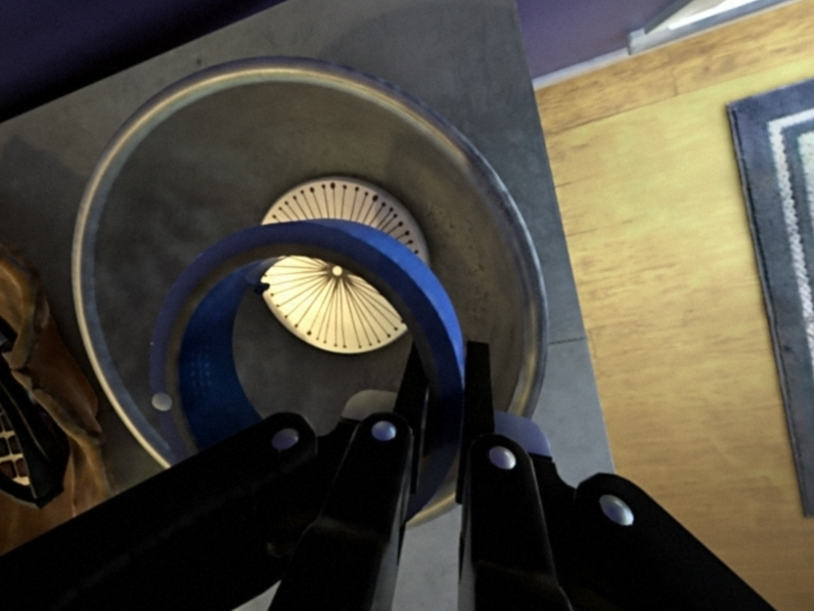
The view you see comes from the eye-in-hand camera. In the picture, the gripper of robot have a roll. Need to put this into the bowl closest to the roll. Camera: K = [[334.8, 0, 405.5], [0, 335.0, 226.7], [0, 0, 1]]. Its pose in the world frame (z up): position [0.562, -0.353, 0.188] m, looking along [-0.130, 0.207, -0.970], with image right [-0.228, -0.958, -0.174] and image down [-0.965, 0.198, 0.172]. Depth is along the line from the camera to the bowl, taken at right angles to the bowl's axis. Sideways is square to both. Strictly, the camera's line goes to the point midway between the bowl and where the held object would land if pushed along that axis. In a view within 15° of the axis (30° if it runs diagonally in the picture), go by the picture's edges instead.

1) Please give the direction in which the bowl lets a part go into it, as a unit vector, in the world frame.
[0.00, 0.00, -1.00]

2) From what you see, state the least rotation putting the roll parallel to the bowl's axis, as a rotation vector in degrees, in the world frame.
[-2, -7, 0]

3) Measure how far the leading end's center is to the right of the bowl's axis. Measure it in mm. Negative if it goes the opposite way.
+18.9

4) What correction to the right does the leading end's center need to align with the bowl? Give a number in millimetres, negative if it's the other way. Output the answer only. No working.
-18.9

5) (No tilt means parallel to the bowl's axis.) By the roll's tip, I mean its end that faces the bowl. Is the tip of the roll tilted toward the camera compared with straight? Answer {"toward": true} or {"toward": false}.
{"toward": false}

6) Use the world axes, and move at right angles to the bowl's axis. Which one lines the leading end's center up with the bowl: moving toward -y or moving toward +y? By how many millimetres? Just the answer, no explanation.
+y, 22.7 mm

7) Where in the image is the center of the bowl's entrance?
(280, 328)

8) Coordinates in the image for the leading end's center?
(329, 351)

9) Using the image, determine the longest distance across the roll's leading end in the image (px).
269 px

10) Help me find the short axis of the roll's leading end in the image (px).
245 px

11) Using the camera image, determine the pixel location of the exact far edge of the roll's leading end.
(247, 434)

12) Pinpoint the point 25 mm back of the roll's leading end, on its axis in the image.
(293, 389)

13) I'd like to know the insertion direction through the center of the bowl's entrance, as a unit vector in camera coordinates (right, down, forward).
[0.17, -0.17, 0.97]

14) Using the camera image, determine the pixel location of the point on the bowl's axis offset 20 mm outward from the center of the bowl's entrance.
(248, 356)

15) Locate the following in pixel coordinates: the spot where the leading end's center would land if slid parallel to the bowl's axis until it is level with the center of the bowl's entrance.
(338, 338)
